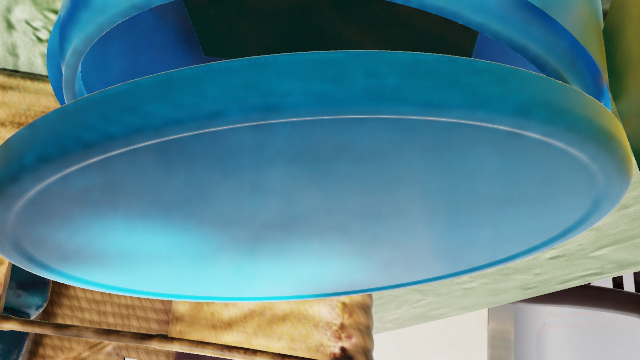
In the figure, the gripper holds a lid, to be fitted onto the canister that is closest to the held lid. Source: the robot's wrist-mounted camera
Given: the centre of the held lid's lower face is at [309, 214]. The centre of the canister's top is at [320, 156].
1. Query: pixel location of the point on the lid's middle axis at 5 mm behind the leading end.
[311, 242]
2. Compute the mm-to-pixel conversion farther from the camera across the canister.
2.5
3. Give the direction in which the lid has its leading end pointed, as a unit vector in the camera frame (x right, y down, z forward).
[-0.08, -0.93, 0.37]
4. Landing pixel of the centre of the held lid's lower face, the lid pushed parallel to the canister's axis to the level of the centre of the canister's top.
[317, 154]
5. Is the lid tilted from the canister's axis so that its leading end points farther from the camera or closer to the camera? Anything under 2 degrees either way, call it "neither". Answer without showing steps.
Closer
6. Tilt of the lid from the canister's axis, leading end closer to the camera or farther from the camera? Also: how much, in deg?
Closer, 2.6 degrees
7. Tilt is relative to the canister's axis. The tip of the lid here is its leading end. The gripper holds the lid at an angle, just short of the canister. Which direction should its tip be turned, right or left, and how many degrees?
Right, 11.1 degrees
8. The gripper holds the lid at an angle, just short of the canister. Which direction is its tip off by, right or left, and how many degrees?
Left, 11.1 degrees
